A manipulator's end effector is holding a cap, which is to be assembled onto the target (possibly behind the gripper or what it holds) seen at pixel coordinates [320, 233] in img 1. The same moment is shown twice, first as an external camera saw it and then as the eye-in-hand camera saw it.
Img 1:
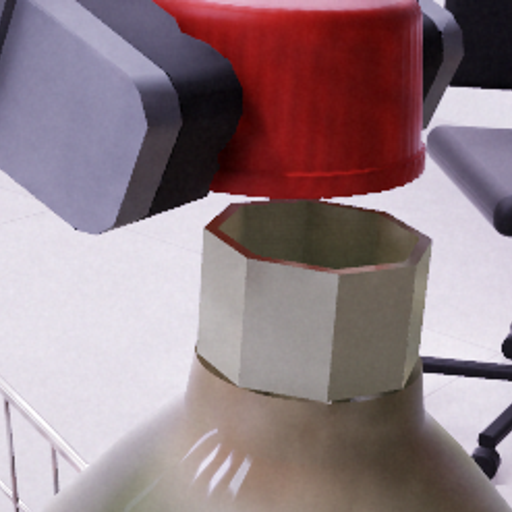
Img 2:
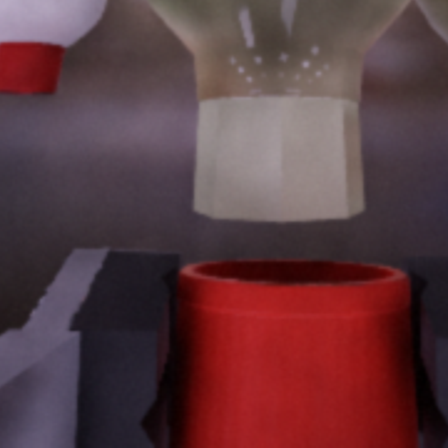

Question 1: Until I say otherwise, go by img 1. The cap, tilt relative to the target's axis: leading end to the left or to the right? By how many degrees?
4° right
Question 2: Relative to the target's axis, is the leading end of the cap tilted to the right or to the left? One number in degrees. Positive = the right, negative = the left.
4
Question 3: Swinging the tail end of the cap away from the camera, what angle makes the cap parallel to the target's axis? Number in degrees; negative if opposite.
-2
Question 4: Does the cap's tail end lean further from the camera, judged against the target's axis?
yes
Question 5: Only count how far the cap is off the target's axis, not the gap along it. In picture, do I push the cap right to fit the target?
Yes
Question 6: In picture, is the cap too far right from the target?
No
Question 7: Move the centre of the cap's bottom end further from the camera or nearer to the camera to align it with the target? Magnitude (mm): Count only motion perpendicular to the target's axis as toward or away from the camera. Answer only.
5.3 mm nearer
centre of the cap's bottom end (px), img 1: (287, 163)
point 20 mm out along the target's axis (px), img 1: (334, 54)
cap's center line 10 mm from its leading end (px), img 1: (287, 73)
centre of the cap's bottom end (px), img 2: (292, 270)
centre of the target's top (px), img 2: (278, 210)
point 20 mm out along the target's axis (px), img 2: (278, 388)
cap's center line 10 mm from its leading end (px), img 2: (293, 369)
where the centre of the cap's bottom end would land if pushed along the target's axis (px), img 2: (292, 215)
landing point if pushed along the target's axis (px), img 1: (283, 214)
